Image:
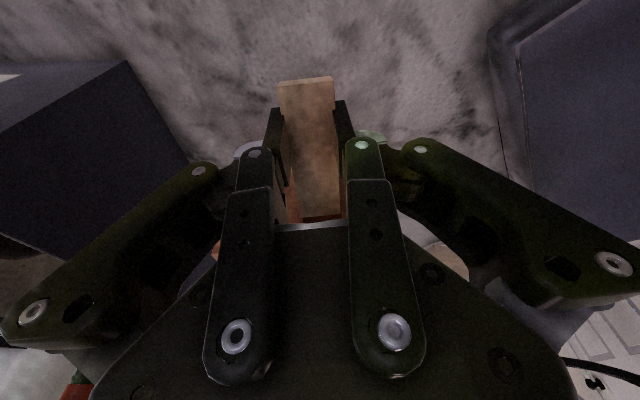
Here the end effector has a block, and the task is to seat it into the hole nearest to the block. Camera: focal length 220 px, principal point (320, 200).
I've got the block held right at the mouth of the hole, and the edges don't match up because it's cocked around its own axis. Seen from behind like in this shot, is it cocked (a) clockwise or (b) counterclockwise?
b
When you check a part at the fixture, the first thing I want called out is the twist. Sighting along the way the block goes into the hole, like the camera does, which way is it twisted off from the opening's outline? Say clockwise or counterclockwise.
counterclockwise
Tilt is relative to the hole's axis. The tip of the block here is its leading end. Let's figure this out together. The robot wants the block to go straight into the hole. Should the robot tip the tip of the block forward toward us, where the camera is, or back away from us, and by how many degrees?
Back away from us, 12.7 degrees.
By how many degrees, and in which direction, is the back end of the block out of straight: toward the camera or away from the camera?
12.7°, away from the camera
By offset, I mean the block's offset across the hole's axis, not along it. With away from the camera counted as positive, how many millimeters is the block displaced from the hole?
1.7 mm
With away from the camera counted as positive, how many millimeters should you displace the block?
-1.7 mm
